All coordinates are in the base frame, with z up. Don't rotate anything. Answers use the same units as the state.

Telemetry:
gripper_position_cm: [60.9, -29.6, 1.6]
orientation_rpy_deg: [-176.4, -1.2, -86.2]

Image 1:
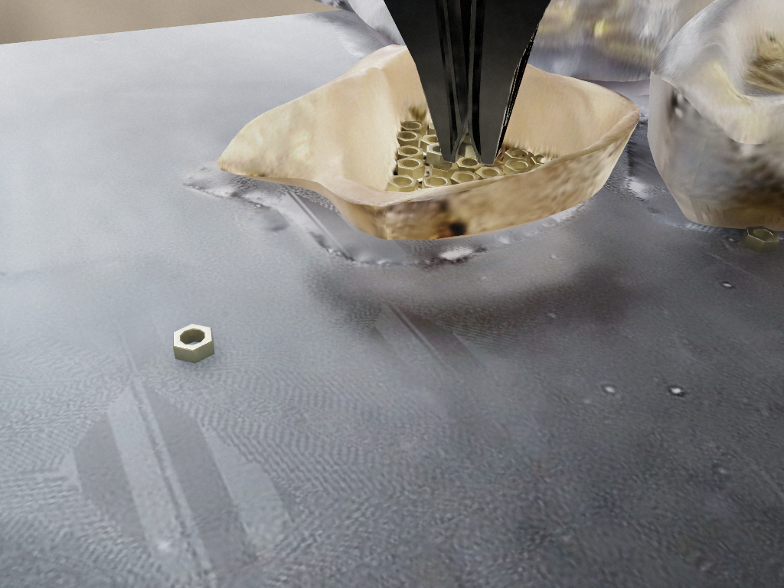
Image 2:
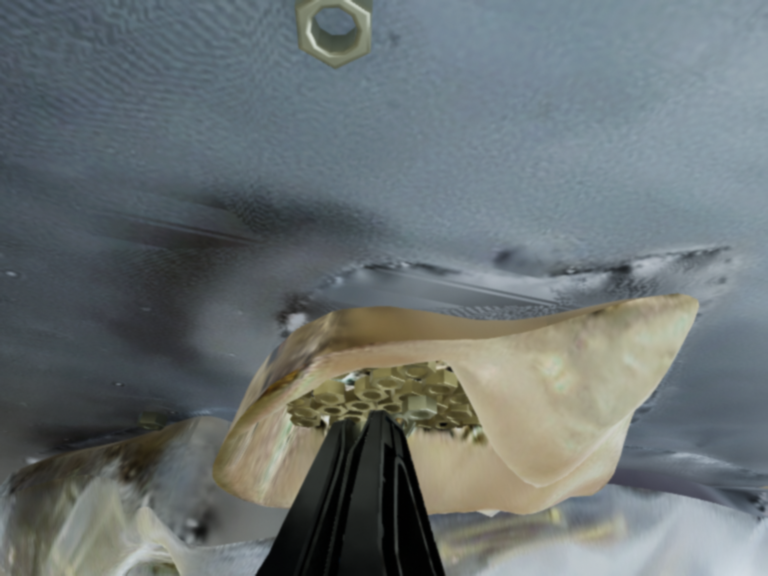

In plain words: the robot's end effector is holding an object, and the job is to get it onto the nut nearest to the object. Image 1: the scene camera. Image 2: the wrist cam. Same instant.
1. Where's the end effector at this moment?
[60.9, -29.6, 1.6]

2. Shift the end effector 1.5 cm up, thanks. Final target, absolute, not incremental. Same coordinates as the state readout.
[60.9, -29.6, 3.1]

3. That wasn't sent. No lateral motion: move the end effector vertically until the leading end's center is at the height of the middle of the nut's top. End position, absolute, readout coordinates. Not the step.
[60.9, -29.6, 0.8]
